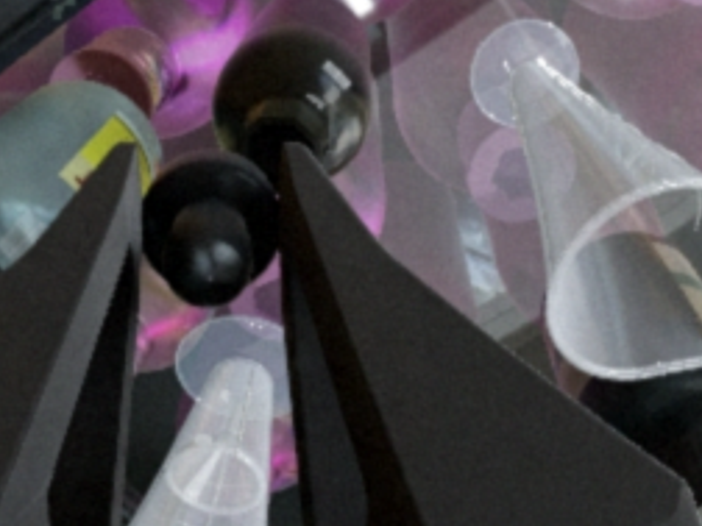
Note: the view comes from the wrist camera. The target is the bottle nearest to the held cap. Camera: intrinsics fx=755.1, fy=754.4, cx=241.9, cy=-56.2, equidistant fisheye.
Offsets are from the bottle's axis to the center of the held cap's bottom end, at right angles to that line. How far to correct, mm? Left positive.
-7.7 mm
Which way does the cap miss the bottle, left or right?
left
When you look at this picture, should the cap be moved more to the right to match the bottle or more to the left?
right
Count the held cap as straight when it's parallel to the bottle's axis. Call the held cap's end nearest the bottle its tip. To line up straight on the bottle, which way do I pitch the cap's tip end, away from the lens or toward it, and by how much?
Toward the lens, 17°
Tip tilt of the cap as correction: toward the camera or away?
As correction, the tip should be tilted 17° toward the camera.
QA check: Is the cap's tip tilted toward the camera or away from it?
The tip is tilted 17° away from the camera.
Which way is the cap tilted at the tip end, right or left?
Left
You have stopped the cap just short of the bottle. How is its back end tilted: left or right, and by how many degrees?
Right, 5°
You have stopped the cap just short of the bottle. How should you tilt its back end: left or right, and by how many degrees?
Left, 5°
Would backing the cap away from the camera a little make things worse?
Yes
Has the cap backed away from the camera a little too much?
Yes
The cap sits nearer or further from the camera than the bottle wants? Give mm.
Further, 4.7 mm.
